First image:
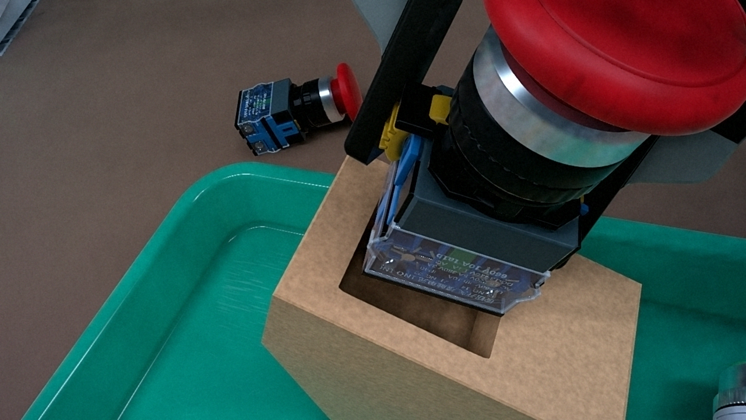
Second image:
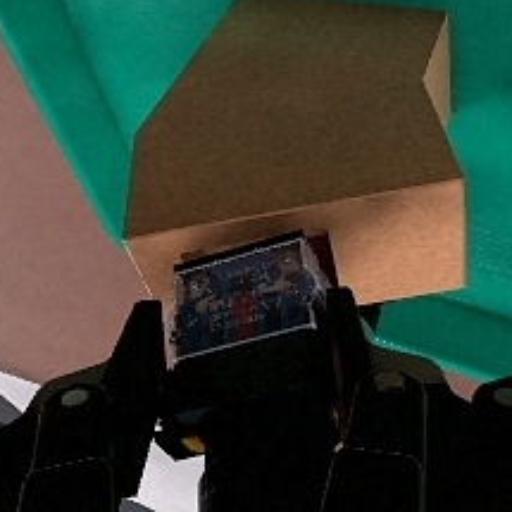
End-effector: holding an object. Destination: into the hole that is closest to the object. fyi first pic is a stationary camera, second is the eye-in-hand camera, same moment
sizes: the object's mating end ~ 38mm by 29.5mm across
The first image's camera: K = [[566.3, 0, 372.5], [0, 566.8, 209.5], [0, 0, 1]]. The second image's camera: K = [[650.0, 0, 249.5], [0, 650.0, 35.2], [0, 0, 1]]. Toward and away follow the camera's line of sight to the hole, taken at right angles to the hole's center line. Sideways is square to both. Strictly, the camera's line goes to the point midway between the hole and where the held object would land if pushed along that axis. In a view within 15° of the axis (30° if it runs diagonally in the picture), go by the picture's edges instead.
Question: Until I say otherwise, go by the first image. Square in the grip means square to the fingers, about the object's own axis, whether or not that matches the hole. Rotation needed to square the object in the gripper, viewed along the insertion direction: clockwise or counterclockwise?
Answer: Clockwise
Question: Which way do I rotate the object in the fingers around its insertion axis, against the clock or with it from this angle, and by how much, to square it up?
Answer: With the clock, 16°
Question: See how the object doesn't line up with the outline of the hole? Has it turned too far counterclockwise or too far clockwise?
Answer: counterclockwise
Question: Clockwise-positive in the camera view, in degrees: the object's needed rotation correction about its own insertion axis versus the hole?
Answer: 9°
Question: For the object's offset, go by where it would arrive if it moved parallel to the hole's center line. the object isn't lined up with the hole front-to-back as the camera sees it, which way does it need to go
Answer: forward, toward the camera
